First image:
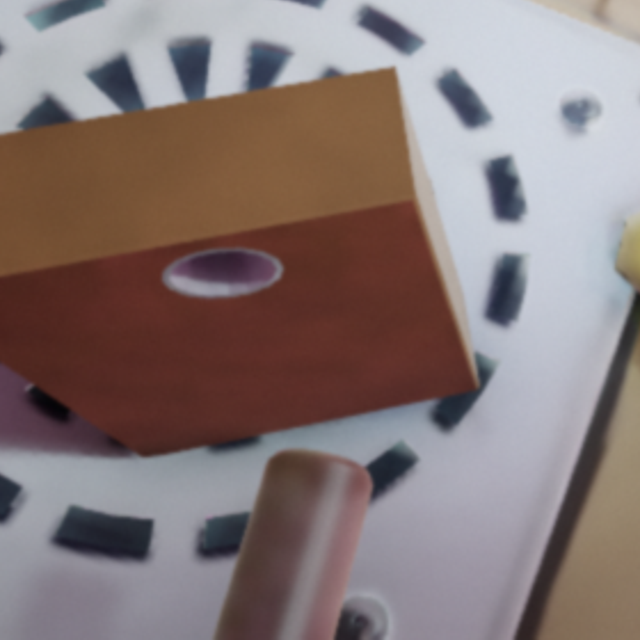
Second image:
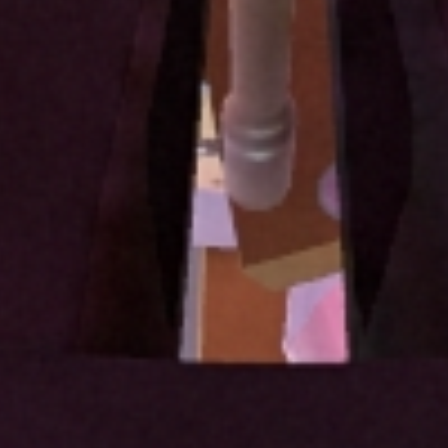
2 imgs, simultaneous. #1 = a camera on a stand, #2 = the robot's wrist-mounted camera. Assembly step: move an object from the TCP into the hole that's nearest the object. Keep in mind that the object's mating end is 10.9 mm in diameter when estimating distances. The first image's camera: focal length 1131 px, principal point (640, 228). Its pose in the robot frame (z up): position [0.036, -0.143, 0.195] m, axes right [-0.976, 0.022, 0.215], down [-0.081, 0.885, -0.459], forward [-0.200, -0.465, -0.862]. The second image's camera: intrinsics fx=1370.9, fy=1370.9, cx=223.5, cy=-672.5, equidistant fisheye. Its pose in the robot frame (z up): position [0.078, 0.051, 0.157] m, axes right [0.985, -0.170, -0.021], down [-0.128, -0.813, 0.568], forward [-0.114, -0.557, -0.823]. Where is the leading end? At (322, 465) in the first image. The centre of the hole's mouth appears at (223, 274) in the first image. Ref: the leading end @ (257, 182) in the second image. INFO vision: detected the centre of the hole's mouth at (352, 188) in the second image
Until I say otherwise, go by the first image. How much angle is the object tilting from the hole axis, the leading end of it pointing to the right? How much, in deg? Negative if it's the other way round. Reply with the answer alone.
21
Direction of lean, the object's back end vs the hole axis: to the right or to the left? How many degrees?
Left, 21°
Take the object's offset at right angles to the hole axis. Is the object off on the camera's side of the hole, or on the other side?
the camera's side
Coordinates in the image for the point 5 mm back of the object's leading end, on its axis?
(309, 511)
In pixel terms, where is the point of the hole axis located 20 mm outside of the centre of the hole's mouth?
(236, 437)
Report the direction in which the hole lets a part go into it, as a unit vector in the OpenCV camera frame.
[-0.22, -0.88, 0.41]
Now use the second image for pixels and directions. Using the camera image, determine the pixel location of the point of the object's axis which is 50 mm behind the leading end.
(260, 70)
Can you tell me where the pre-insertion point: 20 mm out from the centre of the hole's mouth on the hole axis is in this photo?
(318, 154)
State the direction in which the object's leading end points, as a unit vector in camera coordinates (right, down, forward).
[0.01, 0.82, 0.58]
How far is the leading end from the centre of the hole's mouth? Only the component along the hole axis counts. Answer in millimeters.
26.4 mm
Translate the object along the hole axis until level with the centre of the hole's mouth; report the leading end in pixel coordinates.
(307, 225)
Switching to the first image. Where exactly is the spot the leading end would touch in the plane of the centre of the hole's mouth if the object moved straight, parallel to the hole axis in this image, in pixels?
(298, 241)
